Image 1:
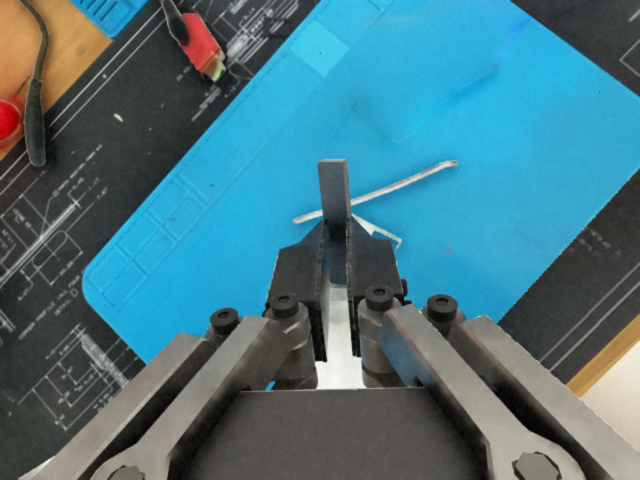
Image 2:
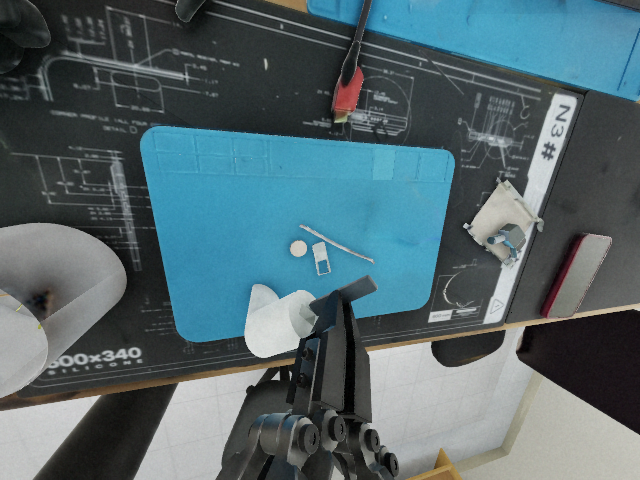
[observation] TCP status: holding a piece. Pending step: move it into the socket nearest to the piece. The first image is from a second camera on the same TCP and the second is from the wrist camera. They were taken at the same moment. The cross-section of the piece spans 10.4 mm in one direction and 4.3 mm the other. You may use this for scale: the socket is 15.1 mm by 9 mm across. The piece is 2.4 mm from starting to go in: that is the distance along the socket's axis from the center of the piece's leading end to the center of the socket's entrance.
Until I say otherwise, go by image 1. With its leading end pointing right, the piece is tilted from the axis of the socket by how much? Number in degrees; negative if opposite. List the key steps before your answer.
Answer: Leading end at [343, 282]
30 mm back along its center line: [336, 212]
If it were straight, that would be at [341, 211]
The difference has a component of 4.8 px left
At about 2.74 px/mm, that's 4.8 / 2.74 = 1.8 mm
Its rear end leans asin(1.8 / 30) = 3° that way, so its leading end points right
=> 3
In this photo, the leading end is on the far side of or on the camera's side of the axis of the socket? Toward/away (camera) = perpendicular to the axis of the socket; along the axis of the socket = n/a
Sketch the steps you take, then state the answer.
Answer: Image 1: leading end at [343, 282], socket at [337, 294]
Image 2: leading end at [313, 309], socket at [307, 314]
Let g be the gap along the axis, d the offset away from image 1's camera, and s the offset to the right in image 1
s ≈ 2.6 mm
In image 1 it looks 4.6 mm out along the axis: 0.84 g + 0.54 d - 0.01 s = 4.6
In image 2 it looks -2.0 mm across the axis (down is positive): -0.75 d + 0.66 s = -2.0
Solving: g = 2.3 mm, d = 5.0 mm
=> Far side
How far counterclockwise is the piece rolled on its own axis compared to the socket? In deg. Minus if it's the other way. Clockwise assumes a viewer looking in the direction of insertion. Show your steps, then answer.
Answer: Across its leading end, its midline runs from [331, 280] to [355, 284]
Matched to the socket, that would run from [330, 283] to [356, 282]
So it's rolled about 19° clockwise
=> -19
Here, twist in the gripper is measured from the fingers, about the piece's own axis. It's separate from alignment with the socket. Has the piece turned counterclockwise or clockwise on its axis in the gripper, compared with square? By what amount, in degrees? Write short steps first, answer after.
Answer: Across its leading end, its midline runs from [331, 280] to [355, 284]
Square in the fingers, that would run from [330, 283] to [356, 281]
So it's rolled about 23° clockwise
=> 23 degrees clockwise
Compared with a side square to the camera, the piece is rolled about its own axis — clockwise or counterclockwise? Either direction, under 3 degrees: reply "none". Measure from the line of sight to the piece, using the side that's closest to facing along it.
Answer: Clockwise
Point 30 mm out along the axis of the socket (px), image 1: [334, 223]
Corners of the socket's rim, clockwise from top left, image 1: [319, 288], [357, 288], [356, 301], [316, 300]
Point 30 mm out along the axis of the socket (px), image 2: [343, 300]
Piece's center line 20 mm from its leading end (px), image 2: [334, 299]
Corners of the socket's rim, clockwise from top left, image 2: [301, 303], [315, 315], [313, 326], [298, 314]
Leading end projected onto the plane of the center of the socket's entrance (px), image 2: [311, 310]
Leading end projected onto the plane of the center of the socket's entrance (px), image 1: [343, 287]
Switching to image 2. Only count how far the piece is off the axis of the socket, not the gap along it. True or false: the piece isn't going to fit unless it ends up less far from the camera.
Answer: True
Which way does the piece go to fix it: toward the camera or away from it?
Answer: Toward the camera, 5.1 mm.
